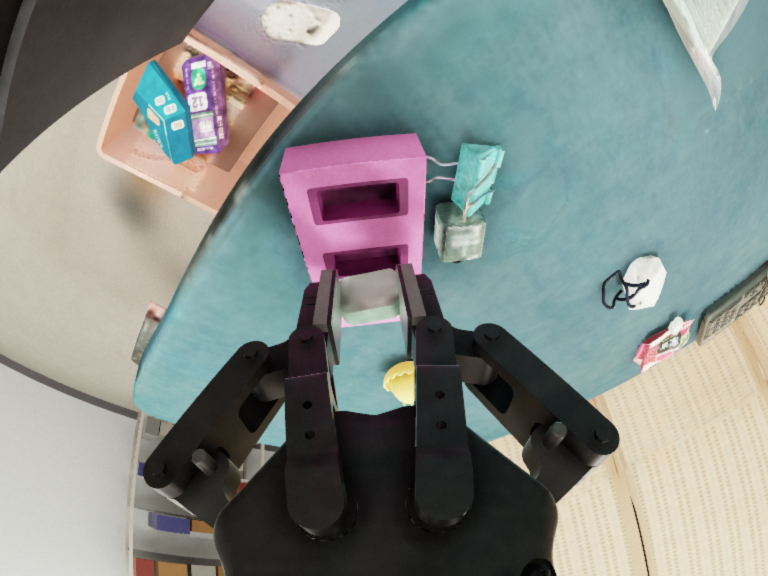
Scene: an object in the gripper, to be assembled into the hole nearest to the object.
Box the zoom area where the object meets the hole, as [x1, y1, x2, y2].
[270, 200, 410, 340]
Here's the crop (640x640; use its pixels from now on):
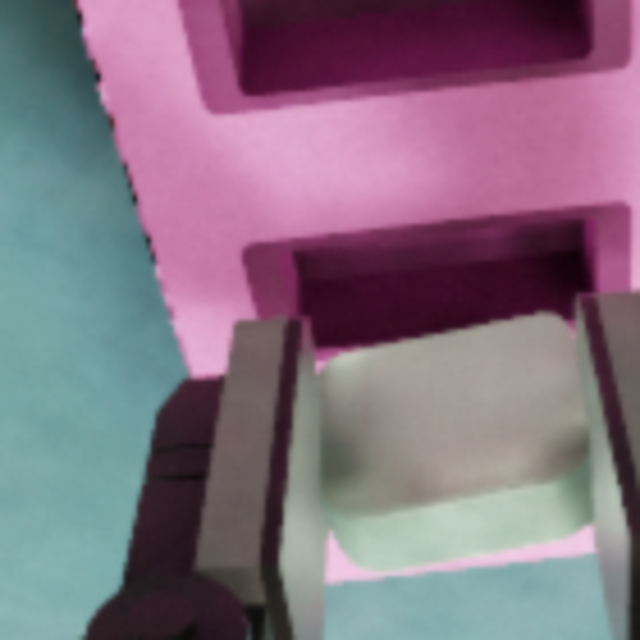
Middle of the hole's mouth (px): [442, 286]
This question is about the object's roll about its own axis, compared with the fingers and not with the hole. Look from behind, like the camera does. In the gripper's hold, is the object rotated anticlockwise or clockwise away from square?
It's rotated anticlockwise by 9 degrees.
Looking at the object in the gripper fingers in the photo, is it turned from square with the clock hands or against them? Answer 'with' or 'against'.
against
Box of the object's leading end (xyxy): [316, 308, 580, 417]
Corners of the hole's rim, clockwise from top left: [276, 252], [596, 216], [597, 318], [299, 352]
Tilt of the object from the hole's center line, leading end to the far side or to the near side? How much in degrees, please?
2° to the far side
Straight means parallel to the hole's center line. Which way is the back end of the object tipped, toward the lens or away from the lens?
Toward the lens
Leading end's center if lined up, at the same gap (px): [448, 345]
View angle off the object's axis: 47°
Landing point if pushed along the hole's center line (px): [443, 305]
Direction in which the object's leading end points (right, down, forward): [-0.10, -0.75, 0.66]
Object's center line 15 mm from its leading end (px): [459, 477]
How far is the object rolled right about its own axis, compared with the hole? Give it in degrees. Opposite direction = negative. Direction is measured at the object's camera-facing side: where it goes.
-8
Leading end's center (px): [449, 364]
